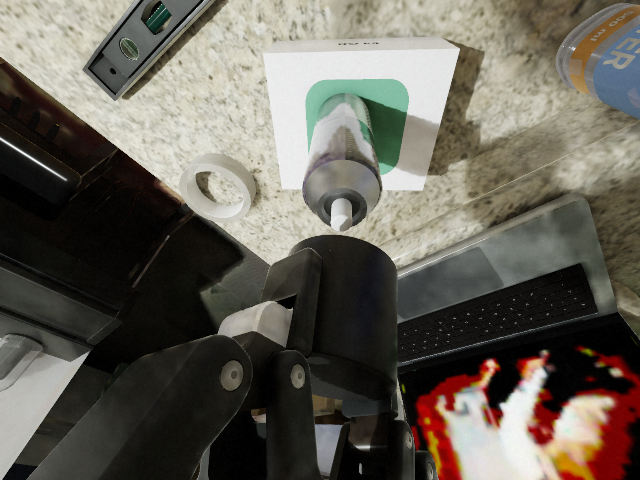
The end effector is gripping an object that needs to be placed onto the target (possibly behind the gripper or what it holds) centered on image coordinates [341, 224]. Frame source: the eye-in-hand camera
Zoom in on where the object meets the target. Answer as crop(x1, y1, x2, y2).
crop(230, 180, 420, 370)
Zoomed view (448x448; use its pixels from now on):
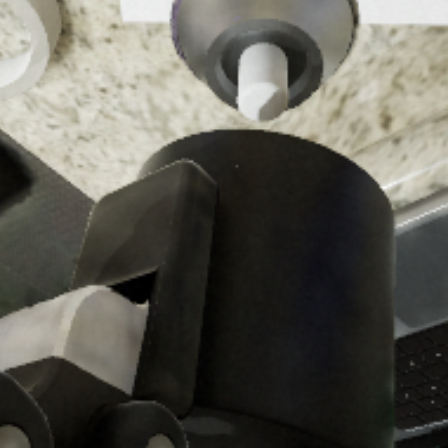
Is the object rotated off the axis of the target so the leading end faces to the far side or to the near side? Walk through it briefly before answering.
If it were straight, the object would be seen about 50° from end-on
It's seen about 55° from end-on
Its tail end leans 55 - 50 = 5° to the far side, so its leading end points to the near side
Answer: Near side
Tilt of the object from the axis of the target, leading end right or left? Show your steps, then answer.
Leading end at [260, 218]
30 mm back along its center line: [235, 363]
If it were straight, that would be at [258, 358]
The difference has a component of 22.8 px left
At about 6.06 px/mm, that's 22.8 / 6.06 = 3.8 mm
Its tail end leans asin(3.8 / 30) = 7° that way, so its leading end points right
Answer: Right
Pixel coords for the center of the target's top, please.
[262, 105]
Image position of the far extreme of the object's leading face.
[260, 284]
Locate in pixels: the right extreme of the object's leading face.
[393, 234]
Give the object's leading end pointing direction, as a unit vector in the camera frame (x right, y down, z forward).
[0.18, -0.73, 0.66]
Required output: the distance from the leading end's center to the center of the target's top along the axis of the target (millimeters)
34.5 mm
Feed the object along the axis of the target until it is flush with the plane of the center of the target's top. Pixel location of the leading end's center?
[261, 106]
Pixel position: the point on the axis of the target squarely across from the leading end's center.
[261, 217]
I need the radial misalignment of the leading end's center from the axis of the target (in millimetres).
0.4 mm
